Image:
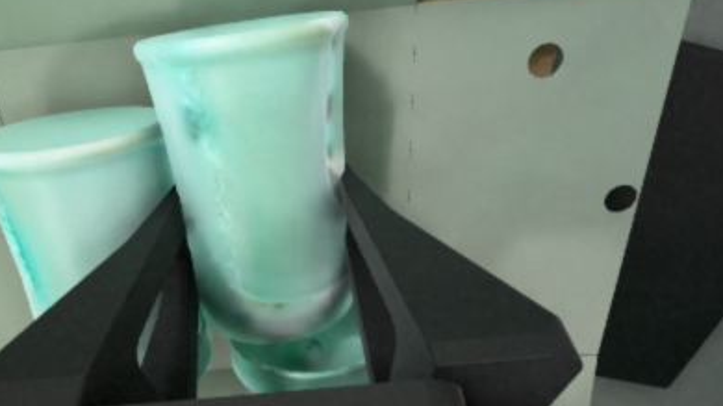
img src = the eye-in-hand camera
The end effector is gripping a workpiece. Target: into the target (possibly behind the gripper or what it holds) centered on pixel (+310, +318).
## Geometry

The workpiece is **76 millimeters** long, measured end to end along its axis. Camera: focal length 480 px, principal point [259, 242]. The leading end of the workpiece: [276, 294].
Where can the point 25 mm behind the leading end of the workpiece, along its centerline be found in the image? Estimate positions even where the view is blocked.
[266, 221]
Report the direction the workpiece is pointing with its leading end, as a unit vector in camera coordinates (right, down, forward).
[0.13, 0.88, 0.46]
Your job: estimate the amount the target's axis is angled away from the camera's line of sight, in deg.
54°
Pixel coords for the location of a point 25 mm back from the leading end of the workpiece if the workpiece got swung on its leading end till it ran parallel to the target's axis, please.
[268, 220]
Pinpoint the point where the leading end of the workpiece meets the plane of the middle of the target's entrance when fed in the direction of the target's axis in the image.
[279, 316]
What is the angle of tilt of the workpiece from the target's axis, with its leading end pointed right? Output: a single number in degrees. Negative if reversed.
1
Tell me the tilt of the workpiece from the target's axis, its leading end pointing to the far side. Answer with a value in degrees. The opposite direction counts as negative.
1
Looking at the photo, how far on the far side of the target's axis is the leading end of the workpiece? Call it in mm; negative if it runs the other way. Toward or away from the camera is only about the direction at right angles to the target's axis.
2.7
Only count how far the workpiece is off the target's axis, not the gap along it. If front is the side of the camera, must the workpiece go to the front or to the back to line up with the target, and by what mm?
To the front, 2.7 mm.
